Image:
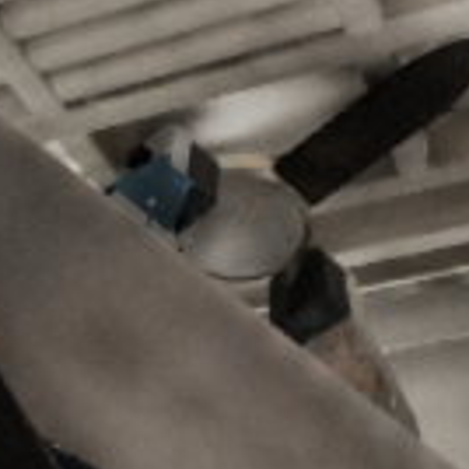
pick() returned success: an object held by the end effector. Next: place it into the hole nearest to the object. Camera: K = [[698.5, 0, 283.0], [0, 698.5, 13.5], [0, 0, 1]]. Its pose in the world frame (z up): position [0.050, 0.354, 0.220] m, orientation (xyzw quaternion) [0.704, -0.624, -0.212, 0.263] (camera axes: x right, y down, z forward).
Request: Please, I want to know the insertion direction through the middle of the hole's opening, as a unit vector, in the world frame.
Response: [0.00, 0.00, -1.00]
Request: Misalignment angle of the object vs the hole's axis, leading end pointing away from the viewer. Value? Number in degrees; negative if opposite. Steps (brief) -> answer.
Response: If it were straight, the object would be seen about 55° from end-on
It's seen about 40° from end-on
Its rear end leans 55 - 40 = 15° toward the viewer, so its leading end points away from the viewer
Answer: 15
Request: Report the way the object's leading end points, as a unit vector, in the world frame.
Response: [-0.26, -0.02, -0.96]
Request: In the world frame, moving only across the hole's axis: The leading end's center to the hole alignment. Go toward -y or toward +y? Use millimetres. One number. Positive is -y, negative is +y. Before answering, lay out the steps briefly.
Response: Move to the right ≈ 2.1 mm, along [0.09, -1.00, 0.00]
Move away from the viewer ≈ -6.1 mm, along [-1.00, -0.09, 0.00]
y: 2.1 × -1.0 + -6.1 × -0.09 = -1.6 mm
Answer: 1.6
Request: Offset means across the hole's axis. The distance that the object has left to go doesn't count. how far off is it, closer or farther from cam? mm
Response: farther, 6.1 mm
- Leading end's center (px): (240,207)
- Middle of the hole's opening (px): (249,156)
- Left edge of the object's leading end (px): (171,208)
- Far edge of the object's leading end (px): (239,260)
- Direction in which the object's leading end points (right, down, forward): [-0.05, -0.41, 0.91]
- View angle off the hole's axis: 51°
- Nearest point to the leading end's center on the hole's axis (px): (249,192)
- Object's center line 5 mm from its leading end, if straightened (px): (239,225)
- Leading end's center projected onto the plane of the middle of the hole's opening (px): (241,171)
